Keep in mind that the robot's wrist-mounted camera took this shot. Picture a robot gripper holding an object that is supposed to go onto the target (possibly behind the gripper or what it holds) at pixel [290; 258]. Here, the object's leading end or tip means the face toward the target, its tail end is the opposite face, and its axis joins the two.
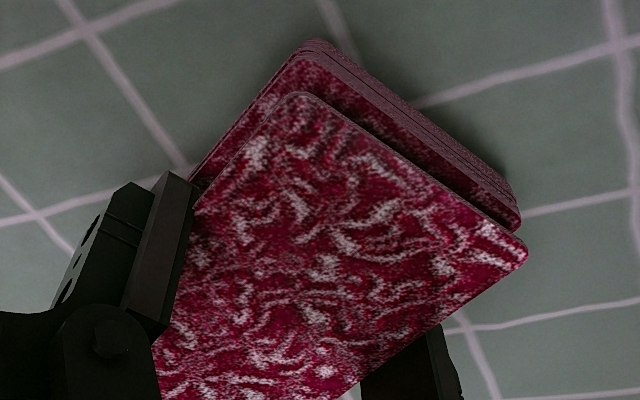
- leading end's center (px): (281, 304)
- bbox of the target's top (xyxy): [96, 47, 532, 383]
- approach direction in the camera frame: [0.10, -0.66, 0.74]

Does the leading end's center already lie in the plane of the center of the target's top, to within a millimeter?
no
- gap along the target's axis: 13 mm
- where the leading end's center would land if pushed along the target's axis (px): (290, 258)
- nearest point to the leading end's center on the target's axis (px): (281, 304)

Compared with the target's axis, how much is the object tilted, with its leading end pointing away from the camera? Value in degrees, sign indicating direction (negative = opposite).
5.2

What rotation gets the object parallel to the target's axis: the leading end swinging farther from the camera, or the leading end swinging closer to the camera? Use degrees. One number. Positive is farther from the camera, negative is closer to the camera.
-5.2

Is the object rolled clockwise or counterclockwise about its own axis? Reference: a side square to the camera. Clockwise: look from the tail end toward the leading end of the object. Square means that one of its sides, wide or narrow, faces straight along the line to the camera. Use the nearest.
clockwise

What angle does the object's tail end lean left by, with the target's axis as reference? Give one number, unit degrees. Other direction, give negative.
-6.8

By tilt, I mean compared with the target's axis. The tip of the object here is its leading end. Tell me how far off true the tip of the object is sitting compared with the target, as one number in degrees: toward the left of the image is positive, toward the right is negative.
6.8°
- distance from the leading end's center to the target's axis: 0 mm
